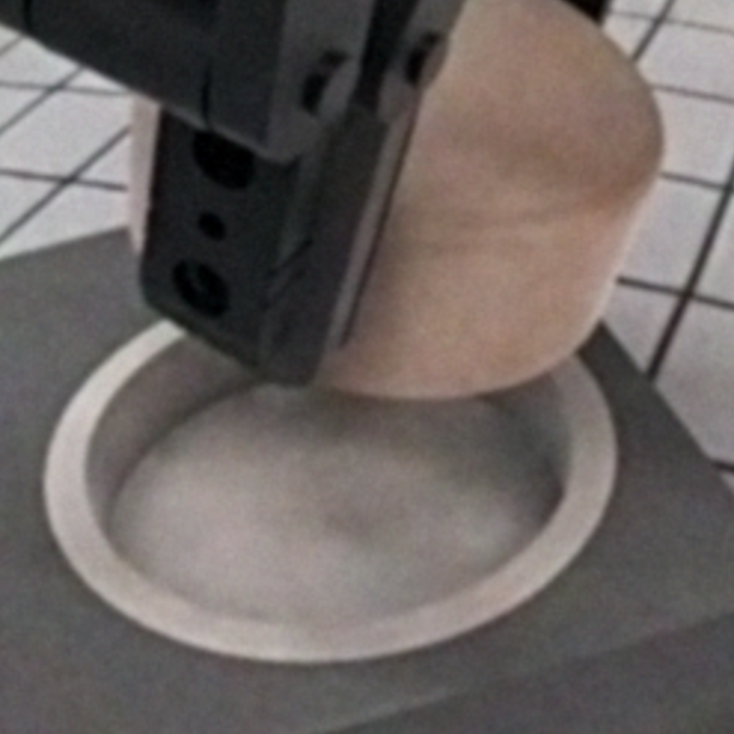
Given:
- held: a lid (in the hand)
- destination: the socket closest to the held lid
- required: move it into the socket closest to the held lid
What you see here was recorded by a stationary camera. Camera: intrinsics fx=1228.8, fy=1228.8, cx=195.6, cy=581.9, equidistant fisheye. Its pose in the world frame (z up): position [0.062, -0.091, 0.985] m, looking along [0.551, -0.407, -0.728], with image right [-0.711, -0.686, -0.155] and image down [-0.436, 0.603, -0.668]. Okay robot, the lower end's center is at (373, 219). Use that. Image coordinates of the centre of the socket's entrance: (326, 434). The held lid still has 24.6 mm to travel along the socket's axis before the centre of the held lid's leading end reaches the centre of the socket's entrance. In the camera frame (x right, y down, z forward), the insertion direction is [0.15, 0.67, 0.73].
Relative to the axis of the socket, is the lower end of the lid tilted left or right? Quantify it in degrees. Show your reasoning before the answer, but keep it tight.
Lower end at (373, 219)
10 mm back along its center line: (386, 158)
If it were straight, that would be at (367, 152)
The difference has a component of 18.1 px right
At about 7.99 px/mm, that's 18.1 / 7.99 = 2.3 mm
Its top leans asin(2.3 / 10) = 13° that way, so its lower end points left
Answer: left, 13°
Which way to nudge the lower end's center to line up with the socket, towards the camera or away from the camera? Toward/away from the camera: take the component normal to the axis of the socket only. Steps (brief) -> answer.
Lower end at (373, 219), socket at (326, 434)
Gap along the axis ≈ 24.6 mm
Pushed straight in, it lands at (384, 366)
Its miss has a component of 62.8 px away from the camera
Scale that way ≈ 4.59 px/mm
Offset = 62.8 / 4.59 = 13.7 mm
Answer: towards
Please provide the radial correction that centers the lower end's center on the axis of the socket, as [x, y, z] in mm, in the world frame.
[-2.5, 16.1, 0.0]
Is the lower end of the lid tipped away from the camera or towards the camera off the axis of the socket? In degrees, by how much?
away, 9°
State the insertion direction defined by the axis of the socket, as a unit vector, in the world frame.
[0.00, 0.00, -1.00]
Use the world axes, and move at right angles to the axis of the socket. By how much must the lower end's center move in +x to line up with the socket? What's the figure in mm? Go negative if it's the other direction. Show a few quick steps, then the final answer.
Move right ≈ -8.8 mm, along [-0.75, -0.66, 0.00]
Move away from the camera ≈ -13.7 mm, along [0.66, -0.75, 0.00]
x: -8.8 × -0.75 + -13.7 × 0.66 = -2.4 mm
Answer: -2.4
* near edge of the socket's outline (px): (336, 624)
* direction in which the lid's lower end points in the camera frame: [-0.07, 0.55, 0.83]
